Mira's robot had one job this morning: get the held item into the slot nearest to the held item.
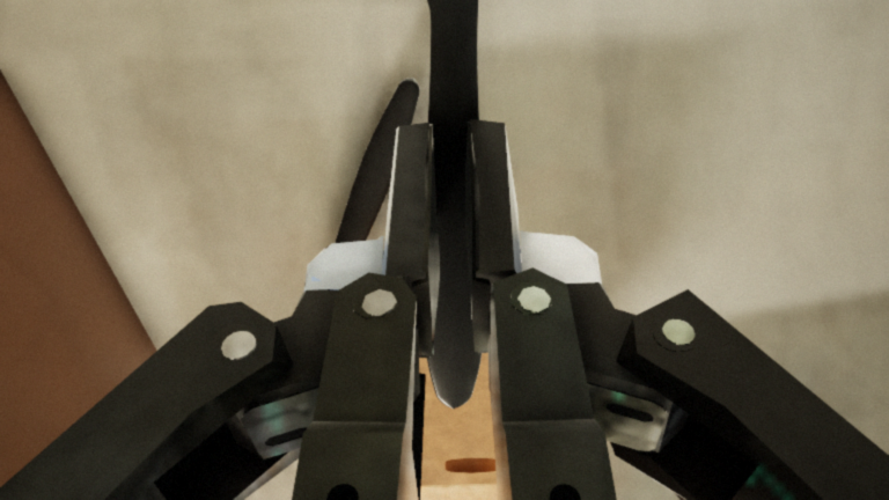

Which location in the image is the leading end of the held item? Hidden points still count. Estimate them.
(454, 404)
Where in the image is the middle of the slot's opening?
(473, 465)
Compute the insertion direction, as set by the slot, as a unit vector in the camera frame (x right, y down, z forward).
[0.04, 0.84, 0.55]
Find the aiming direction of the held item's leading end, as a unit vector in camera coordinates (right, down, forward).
[0.02, 0.84, 0.55]
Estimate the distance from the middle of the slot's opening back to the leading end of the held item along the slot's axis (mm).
30.5 mm
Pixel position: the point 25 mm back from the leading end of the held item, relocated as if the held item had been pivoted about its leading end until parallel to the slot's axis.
(450, 322)
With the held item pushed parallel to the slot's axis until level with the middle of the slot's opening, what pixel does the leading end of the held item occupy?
(457, 490)
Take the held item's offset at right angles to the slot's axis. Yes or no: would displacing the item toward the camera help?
No
